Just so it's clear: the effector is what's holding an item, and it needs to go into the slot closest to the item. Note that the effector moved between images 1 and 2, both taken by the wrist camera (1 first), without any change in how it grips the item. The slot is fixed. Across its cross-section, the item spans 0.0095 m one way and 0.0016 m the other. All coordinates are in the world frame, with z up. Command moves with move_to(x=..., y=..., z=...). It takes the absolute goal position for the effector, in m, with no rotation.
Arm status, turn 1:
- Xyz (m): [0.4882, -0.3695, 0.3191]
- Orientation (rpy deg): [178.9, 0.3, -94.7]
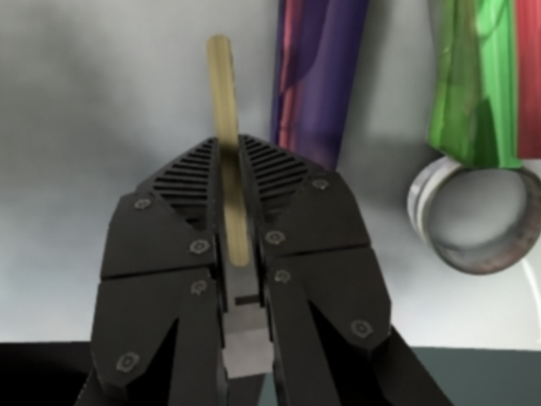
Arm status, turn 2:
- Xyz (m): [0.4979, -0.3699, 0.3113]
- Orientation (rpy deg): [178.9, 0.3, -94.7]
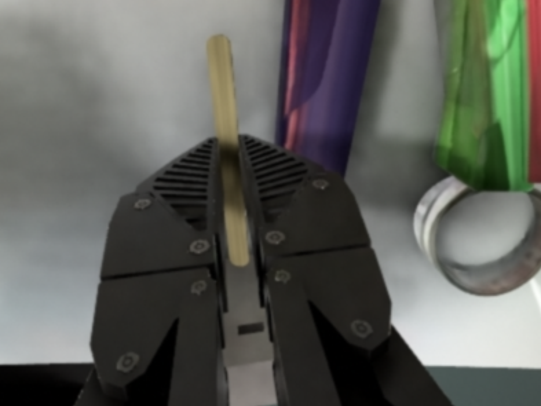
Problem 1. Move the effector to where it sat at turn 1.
move_to(x=0.4882, y=-0.3695, z=0.3191)
